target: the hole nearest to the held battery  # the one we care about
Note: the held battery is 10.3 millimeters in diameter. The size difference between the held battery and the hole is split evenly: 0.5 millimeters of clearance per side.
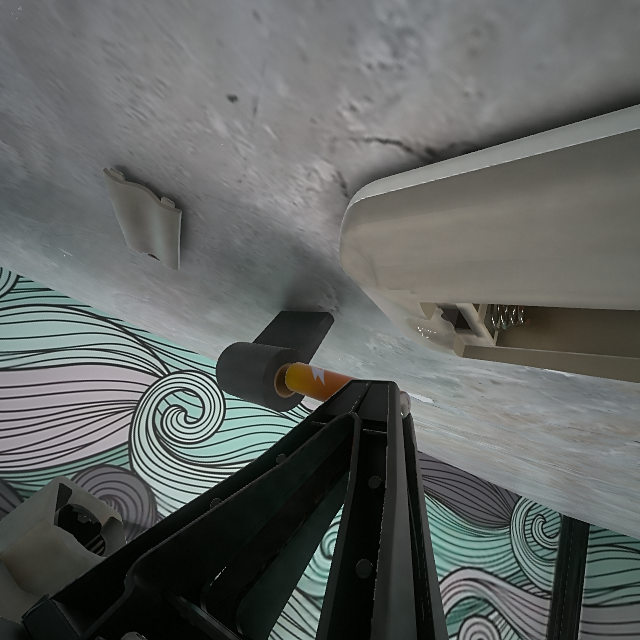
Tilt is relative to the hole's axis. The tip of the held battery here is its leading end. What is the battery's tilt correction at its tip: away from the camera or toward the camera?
The tip needs 2° away from the camera.
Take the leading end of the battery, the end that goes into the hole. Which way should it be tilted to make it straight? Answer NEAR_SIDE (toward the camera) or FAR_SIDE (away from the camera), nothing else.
FAR_SIDE
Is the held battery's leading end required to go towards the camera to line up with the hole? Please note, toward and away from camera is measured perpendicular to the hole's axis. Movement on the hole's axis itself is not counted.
No
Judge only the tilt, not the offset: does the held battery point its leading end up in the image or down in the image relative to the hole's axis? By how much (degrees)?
3° up
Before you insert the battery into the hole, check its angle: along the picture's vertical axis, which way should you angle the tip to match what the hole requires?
Down
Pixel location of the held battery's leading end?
[294, 376]
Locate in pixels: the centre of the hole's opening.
[287, 380]
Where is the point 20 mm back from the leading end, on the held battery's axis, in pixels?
[337, 389]
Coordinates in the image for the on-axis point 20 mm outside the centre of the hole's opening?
[326, 390]
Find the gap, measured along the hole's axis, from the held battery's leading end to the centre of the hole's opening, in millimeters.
6.1
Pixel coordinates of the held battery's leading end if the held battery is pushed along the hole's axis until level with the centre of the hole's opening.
[283, 373]
